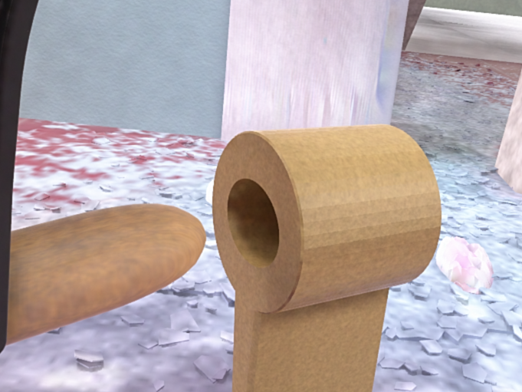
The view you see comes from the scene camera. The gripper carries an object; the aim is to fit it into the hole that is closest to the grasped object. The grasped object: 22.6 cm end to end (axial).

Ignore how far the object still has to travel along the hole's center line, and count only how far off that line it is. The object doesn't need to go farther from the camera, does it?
Yes, it does.
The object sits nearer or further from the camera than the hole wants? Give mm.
Nearer, 10 mm.
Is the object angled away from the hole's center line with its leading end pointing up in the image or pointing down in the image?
Up
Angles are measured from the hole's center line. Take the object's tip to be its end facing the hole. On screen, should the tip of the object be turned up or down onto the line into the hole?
down
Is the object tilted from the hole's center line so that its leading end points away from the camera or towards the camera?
Towards
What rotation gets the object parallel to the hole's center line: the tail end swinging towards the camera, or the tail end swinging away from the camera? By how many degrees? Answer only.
3° towards
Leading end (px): [201, 229]
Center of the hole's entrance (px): [251, 222]
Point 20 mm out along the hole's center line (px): [188, 231]
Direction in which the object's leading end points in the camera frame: [0.84, -0.23, 0.48]
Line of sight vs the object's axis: 70°
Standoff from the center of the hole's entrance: 20 mm
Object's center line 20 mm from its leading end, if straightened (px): [128, 239]
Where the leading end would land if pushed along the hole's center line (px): [268, 220]
